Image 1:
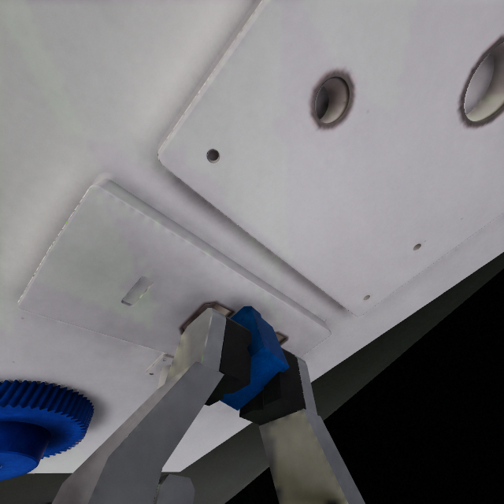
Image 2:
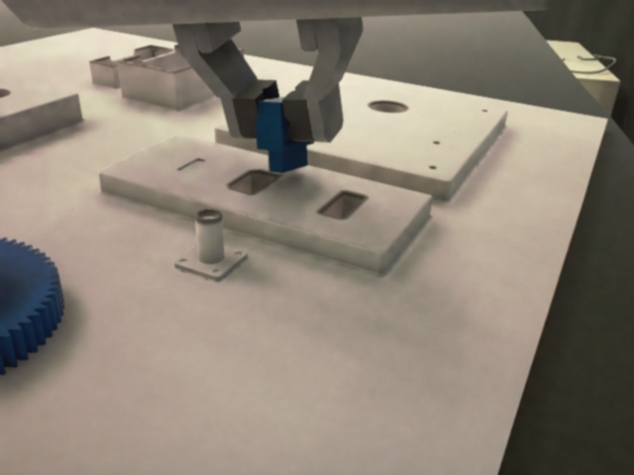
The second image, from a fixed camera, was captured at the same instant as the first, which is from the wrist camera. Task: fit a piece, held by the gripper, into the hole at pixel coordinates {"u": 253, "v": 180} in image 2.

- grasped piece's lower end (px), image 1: x=238, y=321
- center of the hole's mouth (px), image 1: x=205, y=321
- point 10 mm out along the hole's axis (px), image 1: x=205, y=343
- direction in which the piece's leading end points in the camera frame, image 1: [-0.19, -0.33, 0.93]
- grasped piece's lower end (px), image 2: x=287, y=168
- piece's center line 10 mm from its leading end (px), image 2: x=286, y=142
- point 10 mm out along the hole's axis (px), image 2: x=253, y=155
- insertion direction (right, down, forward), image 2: [-0.05, 0.87, 0.49]
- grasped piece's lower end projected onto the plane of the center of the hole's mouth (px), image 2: x=286, y=177
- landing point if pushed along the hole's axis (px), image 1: x=237, y=314
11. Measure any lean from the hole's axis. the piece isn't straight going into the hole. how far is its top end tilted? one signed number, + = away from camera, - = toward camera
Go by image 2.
+12°
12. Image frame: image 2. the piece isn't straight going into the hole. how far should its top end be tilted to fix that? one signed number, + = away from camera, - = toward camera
-12°
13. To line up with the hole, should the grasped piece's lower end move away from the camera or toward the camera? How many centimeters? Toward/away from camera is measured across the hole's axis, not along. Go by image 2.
0.41 cm toward
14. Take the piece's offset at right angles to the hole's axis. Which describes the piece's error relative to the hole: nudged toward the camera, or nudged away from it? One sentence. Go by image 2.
It's nudged away from the camera.
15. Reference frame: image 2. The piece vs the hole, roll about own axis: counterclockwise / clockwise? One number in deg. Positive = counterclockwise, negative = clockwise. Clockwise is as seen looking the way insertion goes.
-7
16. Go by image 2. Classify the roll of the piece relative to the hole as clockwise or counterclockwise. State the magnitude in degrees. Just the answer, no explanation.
7° clockwise
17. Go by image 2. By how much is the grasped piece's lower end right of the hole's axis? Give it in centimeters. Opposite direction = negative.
1.27
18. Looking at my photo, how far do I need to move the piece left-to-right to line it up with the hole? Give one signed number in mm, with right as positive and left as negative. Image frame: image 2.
-12.7 mm
